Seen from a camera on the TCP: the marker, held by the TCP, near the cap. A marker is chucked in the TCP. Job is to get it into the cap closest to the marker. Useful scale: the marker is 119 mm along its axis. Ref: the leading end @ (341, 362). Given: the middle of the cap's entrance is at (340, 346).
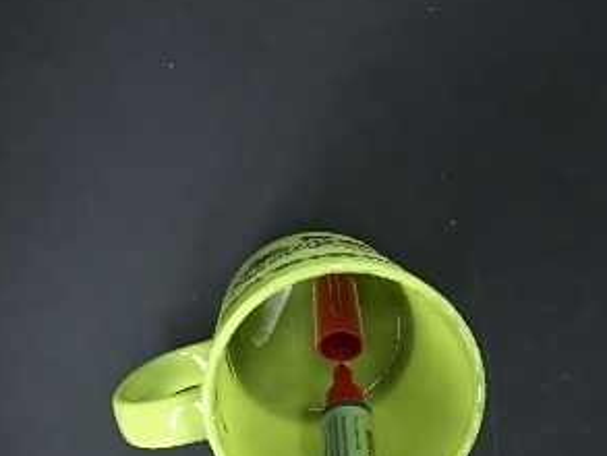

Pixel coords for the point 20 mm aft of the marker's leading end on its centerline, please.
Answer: (345, 401)
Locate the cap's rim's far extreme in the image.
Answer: (341, 360)
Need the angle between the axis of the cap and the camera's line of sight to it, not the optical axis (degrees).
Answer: 47
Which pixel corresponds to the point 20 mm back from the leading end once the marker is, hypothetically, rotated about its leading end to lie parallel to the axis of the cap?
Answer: (345, 405)
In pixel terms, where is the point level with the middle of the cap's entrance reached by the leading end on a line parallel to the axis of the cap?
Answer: (340, 349)
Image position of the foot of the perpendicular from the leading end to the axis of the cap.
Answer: (341, 359)
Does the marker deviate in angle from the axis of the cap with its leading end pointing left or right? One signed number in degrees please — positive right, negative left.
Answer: -1
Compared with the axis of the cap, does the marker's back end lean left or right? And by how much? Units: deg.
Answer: 1° right
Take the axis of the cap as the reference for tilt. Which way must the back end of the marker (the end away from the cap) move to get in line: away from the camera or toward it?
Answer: Away from the camera
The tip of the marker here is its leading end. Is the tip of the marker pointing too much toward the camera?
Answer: No
